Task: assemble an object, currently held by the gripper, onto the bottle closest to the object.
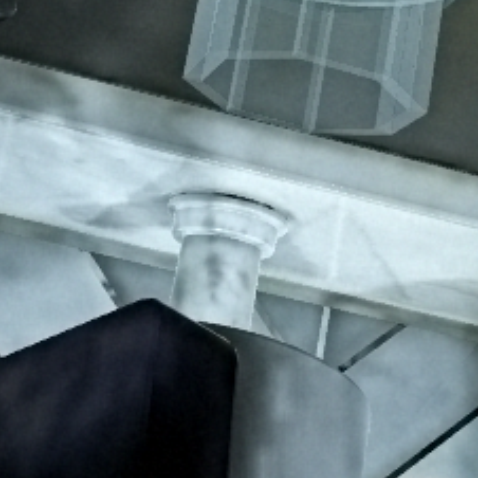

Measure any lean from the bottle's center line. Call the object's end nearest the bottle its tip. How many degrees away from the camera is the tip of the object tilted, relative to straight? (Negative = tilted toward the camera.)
12°
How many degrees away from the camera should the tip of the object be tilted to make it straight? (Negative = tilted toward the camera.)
-12°
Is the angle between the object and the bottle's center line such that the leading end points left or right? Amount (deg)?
0°
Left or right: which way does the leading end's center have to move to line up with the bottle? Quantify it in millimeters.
Right, 3.3 mm
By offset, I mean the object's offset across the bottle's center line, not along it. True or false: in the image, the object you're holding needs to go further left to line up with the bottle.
False
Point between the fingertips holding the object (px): [227, 435]
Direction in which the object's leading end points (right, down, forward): [0.16, -0.81, 0.57]
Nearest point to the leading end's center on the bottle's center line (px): [252, 395]
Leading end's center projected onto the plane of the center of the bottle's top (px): [259, 89]
